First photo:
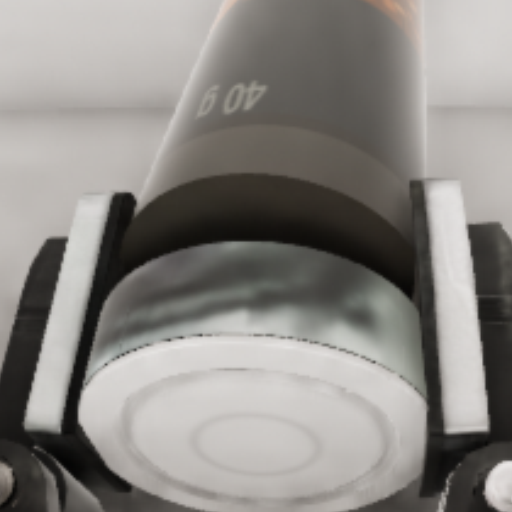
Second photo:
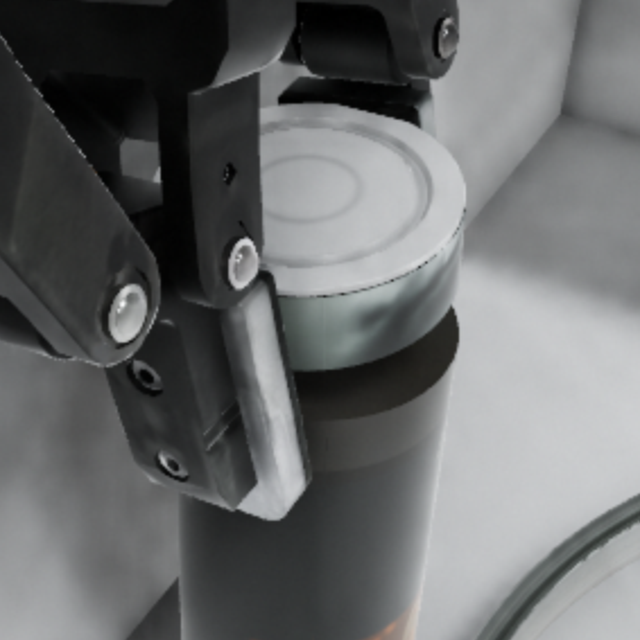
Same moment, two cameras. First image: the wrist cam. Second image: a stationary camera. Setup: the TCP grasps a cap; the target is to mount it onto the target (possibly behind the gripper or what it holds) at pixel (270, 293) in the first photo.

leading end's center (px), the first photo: (262, 355)
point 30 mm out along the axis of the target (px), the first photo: (230, 503)
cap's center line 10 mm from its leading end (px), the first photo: (257, 426)
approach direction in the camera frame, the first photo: [0.11, -0.64, 0.76]
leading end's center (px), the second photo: (307, 263)
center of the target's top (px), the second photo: (312, 318)
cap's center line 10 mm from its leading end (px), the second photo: (305, 204)
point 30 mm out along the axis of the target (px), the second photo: (321, 131)
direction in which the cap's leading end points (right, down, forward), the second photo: [0.08, 0.79, 0.61]
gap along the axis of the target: 9 mm
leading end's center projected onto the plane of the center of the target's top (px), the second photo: (305, 317)
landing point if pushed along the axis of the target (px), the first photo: (273, 298)
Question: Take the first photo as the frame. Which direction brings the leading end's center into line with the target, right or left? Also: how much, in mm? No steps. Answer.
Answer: 0 mm
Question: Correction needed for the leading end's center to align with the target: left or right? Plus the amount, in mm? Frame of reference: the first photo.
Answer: 0 mm
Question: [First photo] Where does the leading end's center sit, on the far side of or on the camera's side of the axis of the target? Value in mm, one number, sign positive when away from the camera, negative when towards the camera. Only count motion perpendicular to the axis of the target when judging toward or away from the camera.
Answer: 1
